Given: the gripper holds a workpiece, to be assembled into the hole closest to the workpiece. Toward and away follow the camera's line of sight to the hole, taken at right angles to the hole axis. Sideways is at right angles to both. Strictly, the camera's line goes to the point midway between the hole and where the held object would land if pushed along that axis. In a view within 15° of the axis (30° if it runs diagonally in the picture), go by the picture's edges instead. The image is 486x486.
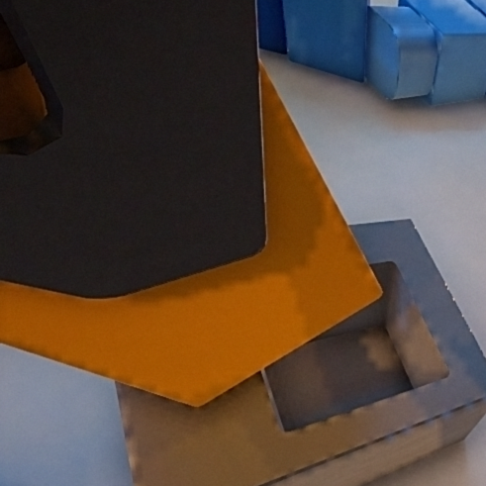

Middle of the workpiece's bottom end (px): (253, 279)
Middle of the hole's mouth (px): (347, 332)
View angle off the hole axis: 32°
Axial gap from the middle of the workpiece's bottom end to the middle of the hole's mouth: 12.5 mm
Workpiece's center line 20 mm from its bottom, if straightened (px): (221, 172)
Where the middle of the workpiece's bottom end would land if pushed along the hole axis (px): (266, 321)

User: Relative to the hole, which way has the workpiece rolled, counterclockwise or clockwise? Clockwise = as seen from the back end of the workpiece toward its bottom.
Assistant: Counterclockwise

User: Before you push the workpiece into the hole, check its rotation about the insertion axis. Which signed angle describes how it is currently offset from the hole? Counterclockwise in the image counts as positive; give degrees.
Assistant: +10°

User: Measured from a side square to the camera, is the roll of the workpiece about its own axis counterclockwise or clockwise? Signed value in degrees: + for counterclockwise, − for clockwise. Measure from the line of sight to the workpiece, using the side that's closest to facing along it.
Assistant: -11

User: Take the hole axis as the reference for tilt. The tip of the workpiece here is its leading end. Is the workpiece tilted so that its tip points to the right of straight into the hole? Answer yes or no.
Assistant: yes

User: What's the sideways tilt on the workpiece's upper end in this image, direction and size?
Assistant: Left, 20°

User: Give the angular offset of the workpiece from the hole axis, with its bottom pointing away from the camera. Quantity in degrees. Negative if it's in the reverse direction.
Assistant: 3
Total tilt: 20°
